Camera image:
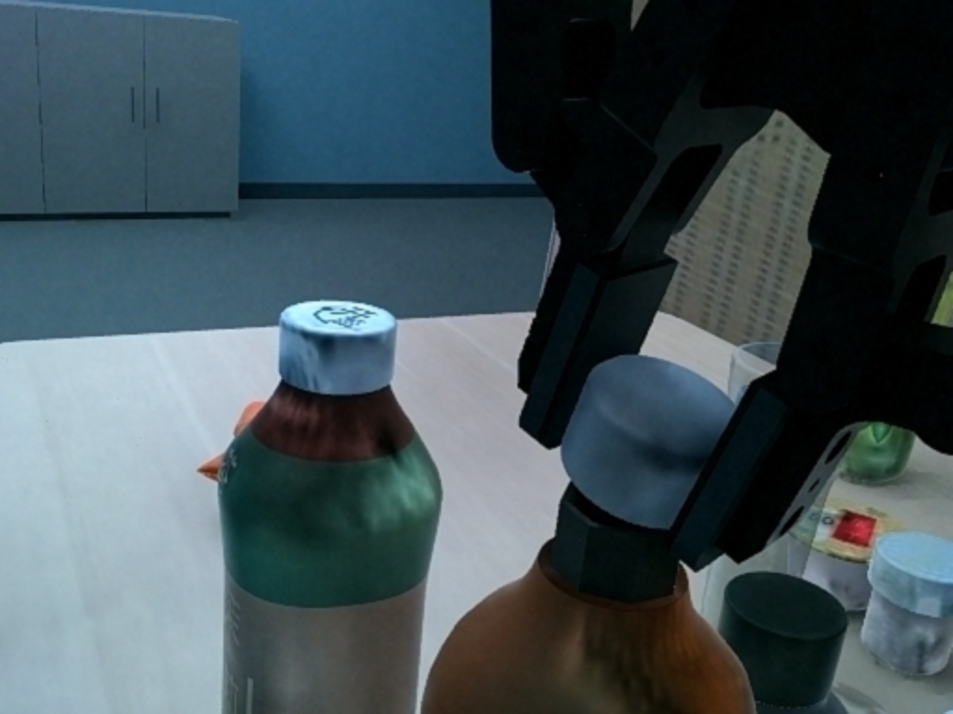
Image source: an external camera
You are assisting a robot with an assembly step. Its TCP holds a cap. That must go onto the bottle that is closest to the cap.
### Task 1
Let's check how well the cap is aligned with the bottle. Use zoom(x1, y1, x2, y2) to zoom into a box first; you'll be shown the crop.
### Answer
zoom(490, 320, 760, 590)
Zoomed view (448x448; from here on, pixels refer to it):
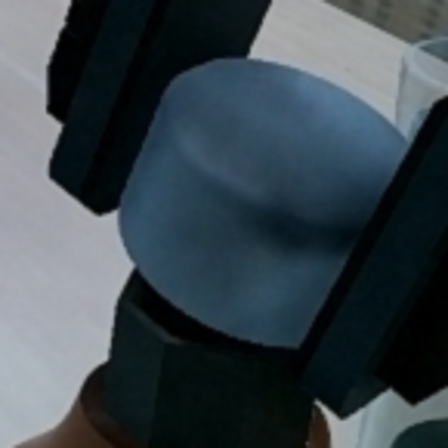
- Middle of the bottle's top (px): (225, 305)
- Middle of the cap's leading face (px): (241, 256)
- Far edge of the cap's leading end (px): (258, 185)
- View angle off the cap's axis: 55°
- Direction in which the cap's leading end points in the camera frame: [-0.26, 0.80, 0.53]
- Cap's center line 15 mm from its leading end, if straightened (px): (262, 131)
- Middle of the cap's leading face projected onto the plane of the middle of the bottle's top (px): (236, 289)
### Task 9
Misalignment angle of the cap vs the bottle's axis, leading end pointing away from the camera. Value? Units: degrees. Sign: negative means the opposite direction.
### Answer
12
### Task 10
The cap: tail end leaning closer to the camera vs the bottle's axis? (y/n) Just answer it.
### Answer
Yes
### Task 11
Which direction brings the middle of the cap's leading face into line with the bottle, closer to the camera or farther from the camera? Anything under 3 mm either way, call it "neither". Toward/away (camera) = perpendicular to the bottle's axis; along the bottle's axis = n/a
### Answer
Closer
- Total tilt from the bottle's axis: 17°
